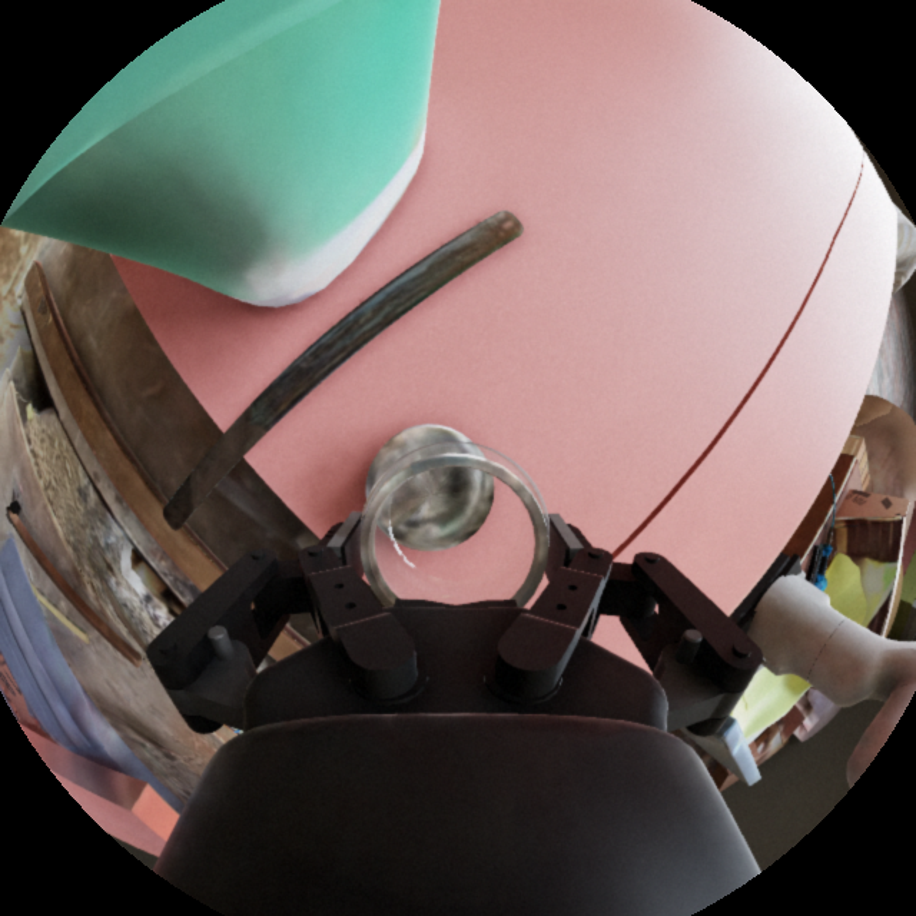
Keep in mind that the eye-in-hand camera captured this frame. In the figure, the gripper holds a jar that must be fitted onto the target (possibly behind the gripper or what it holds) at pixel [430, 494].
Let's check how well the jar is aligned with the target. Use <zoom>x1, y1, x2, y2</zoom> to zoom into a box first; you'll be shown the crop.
<zoom>350, 410, 580, 640</zoom>
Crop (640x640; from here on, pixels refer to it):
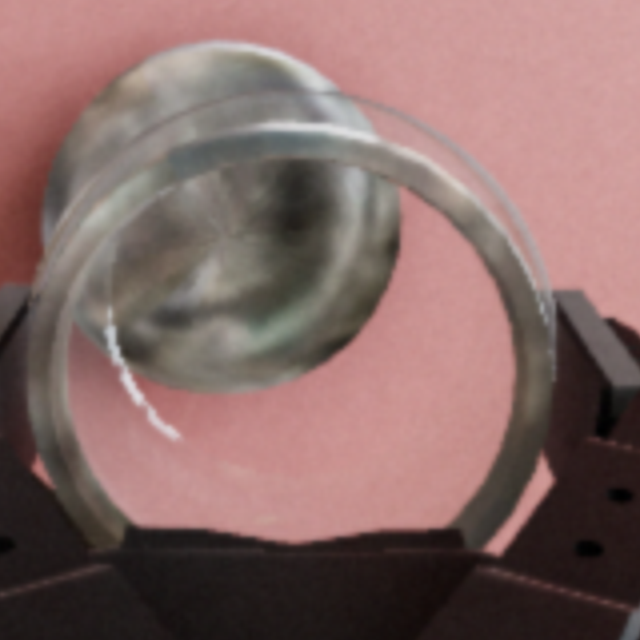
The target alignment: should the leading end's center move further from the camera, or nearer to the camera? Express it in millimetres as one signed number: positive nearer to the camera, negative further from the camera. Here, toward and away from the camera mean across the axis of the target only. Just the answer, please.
13.1
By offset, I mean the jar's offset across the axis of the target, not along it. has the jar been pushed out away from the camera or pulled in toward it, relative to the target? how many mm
pushed out away from the camera, 13.1 mm
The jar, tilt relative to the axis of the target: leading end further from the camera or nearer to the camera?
Further
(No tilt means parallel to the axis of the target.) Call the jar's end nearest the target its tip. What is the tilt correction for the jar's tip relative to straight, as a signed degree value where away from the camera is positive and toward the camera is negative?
-10°
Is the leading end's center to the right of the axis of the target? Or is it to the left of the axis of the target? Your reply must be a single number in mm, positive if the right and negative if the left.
10.8
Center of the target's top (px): x=222, y=236
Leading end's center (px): x=294, y=302
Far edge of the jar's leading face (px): x=326, y=481
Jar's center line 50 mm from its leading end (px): x=290, y=371
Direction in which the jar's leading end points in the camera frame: [0.01, -0.02, 1.00]
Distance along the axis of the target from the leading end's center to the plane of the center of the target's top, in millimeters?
Unclear from this far: probably 4 to 24 mm. A closer look would help.
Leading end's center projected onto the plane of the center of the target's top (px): x=290, y=290
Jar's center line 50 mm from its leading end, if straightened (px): x=328, y=422
